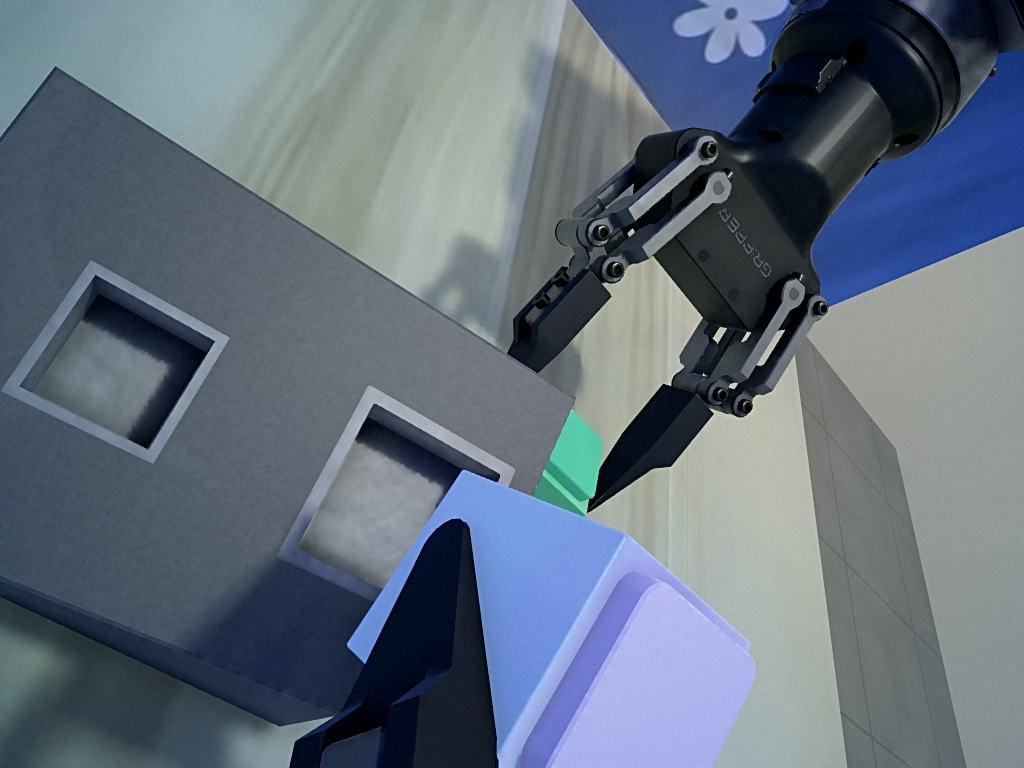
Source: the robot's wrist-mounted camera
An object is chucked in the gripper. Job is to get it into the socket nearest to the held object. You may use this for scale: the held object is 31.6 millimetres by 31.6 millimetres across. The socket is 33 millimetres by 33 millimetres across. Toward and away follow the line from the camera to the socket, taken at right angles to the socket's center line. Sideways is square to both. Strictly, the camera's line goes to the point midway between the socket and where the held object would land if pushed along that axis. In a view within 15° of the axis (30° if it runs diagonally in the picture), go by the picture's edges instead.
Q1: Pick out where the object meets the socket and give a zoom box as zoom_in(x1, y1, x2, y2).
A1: zoom_in(270, 228, 810, 768)
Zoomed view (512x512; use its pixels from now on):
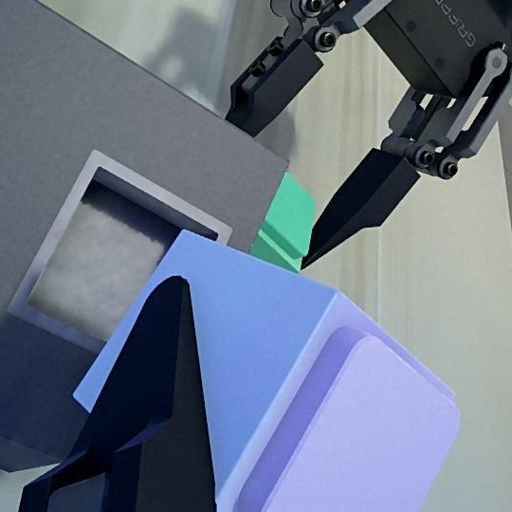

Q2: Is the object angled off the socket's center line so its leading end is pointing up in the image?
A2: yes

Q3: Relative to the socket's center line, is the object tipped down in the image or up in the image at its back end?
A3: down

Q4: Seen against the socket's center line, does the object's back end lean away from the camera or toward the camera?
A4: away

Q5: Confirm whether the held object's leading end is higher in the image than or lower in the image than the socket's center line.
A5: lower

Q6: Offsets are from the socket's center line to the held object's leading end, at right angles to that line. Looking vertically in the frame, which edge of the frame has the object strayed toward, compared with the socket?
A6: The bottom edge

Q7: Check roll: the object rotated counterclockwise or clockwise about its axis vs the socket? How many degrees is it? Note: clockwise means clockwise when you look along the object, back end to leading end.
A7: 6° clockwise

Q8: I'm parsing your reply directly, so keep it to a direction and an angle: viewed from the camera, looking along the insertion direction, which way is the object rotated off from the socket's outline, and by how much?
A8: clockwise 6°

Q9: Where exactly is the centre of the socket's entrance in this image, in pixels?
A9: (128, 267)

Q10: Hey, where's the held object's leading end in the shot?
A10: (192, 352)

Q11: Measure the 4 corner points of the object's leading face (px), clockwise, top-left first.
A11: (182, 227), (292, 316), (201, 468), (71, 395)

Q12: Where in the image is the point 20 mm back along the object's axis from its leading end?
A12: (261, 396)

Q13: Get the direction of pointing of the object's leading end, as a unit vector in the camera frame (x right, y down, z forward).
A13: [-0.56, -0.11, 0.82]

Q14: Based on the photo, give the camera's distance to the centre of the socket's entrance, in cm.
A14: 16.6 cm

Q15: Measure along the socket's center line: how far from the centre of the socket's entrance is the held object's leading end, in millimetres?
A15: 37.6 mm

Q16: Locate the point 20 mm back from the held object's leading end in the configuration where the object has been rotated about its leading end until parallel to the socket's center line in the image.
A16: (245, 374)

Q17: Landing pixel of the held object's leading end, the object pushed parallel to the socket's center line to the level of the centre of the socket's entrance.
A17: (124, 323)
